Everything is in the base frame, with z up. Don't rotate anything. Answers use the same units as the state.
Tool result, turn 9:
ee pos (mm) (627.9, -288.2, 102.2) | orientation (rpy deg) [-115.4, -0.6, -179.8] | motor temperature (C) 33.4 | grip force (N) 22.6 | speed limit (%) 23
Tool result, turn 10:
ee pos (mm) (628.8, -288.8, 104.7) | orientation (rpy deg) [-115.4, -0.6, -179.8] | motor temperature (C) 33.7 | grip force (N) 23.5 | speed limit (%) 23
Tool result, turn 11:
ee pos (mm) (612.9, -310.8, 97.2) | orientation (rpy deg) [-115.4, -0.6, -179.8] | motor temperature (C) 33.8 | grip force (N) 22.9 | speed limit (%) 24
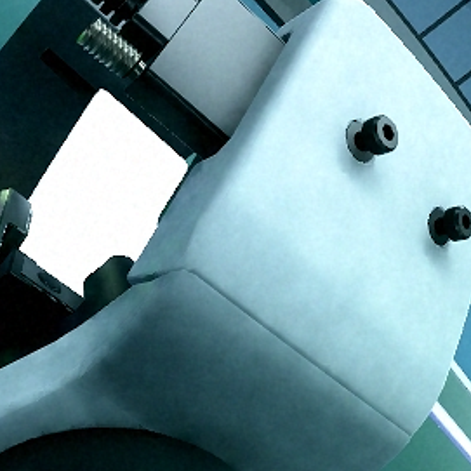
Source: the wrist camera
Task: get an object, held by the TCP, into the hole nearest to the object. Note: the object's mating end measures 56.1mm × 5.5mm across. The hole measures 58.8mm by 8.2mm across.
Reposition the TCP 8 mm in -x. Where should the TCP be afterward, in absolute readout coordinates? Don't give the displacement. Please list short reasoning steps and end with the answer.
Now at (612.9, -310.8, 97.2)
Move by (-8.0, 0.0, 0.0)
x: 612.9 - 8.0 = 604.9
y: -310.8 + 0.0 = -310.8
z: 97.2 + 0.0 = 97.2
Answer: (604.9, -310.8, 97.2)
